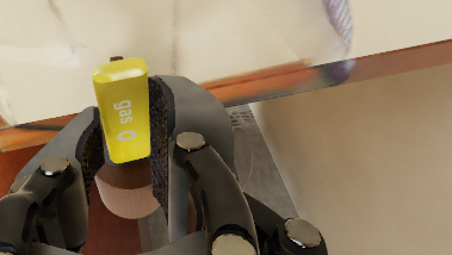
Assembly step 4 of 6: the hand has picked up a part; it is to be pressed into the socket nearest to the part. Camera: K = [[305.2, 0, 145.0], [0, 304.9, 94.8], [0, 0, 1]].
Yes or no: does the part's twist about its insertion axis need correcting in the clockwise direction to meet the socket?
Yes
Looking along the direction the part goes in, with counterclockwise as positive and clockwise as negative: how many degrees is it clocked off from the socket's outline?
4.2°
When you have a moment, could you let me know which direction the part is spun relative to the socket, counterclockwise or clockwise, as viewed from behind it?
Counterclockwise
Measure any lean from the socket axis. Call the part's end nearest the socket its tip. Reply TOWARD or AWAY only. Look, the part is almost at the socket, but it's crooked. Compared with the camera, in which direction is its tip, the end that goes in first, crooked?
TOWARD
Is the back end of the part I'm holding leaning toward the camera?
No.
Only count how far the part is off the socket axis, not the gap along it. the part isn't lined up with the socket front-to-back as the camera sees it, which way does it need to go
back, away from the camera
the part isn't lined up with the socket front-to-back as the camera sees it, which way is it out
forward, toward the camera
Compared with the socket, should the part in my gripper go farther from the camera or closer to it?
It should go farther from the camera.
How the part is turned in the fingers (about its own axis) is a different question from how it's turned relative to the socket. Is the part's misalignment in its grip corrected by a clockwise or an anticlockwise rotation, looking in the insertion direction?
Clockwise
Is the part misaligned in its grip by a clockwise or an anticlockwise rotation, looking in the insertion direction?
Anticlockwise
